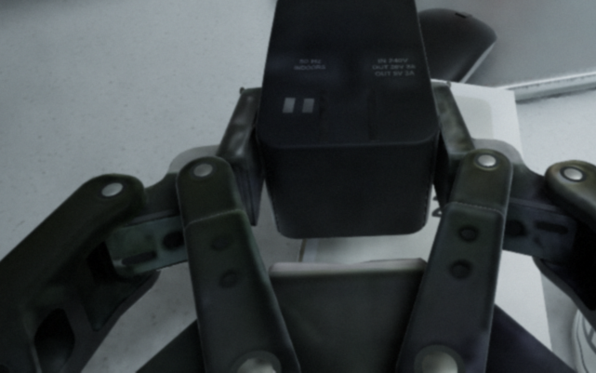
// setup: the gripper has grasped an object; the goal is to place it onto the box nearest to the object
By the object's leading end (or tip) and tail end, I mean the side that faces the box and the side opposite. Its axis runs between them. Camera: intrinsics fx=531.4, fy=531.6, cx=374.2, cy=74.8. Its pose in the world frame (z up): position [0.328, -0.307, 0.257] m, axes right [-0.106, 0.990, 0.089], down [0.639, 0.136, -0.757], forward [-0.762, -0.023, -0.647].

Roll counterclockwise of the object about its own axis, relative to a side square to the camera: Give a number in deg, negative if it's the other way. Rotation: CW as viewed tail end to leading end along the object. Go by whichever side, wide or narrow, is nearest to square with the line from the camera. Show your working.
Across its leading end, its midline runs from (281, 145) to (418, 141)
Square to the camera, that would run from (281, 146) to (418, 140)
So it's rolled about 1° clockwise
Final answer: -1

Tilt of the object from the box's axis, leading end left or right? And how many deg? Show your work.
Leading end at (350, 143)
30 mm back along its center line: (347, 77)
If it were straight, that would be at (355, 78)
The difference has a component of 8.0 px left
At about 3.2 px/mm, that's 8.0 / 3.2 = 2.5 mm
Its tail end leans asin(2.5 / 30) = 5° that way, so its leading end points right
Final answer: Right, 5°

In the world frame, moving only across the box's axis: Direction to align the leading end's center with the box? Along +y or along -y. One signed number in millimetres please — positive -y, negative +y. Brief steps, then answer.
Move right ≈ 29.2 mm, along [0.04, 1.00, 0.00]
Move farther from the camera ≈ 11.4 mm, along [-1.00, 0.04, 0.00]
y: 29.2 × 1.0 + 11.4 × 0.04 = 29.7 mm
Final answer: -29.7

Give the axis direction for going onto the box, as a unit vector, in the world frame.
[0.00, 0.00, -1.00]

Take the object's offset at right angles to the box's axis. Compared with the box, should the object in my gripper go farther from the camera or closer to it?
It should go farther from the camera.

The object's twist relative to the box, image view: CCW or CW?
CCW
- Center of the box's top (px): (423, 183)
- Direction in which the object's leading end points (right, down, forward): [0.00, 0.76, 0.65]
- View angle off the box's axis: 39°

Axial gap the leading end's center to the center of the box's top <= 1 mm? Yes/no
No
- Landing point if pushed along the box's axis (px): (345, 193)
